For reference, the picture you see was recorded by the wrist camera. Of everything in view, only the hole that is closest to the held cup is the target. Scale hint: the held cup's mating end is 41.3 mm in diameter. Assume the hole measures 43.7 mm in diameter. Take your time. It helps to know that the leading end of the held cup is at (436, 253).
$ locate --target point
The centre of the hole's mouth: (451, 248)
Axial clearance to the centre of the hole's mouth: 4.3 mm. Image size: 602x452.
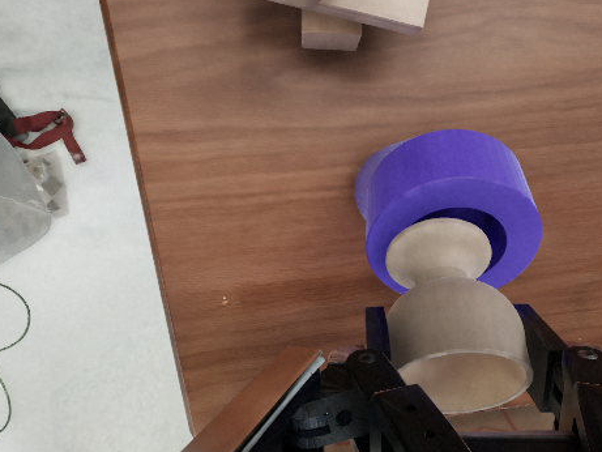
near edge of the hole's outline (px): (446, 208)
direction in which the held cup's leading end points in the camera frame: [0.01, -0.77, 0.63]
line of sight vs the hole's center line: 45.3°
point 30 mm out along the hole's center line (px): (461, 306)
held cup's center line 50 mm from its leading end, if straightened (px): (451, 361)
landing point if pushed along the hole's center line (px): (435, 246)
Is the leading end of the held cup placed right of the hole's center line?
no
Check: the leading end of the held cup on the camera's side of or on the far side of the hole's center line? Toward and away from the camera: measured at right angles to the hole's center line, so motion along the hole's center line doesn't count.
camera's side
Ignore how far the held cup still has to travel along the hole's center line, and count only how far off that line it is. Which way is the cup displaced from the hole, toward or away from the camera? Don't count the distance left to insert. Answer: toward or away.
toward
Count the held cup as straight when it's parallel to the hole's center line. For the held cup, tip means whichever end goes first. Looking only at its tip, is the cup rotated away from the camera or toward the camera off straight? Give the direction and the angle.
Toward the camera, 3.1°
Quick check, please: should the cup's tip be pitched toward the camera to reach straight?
No
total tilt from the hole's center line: 3.2°
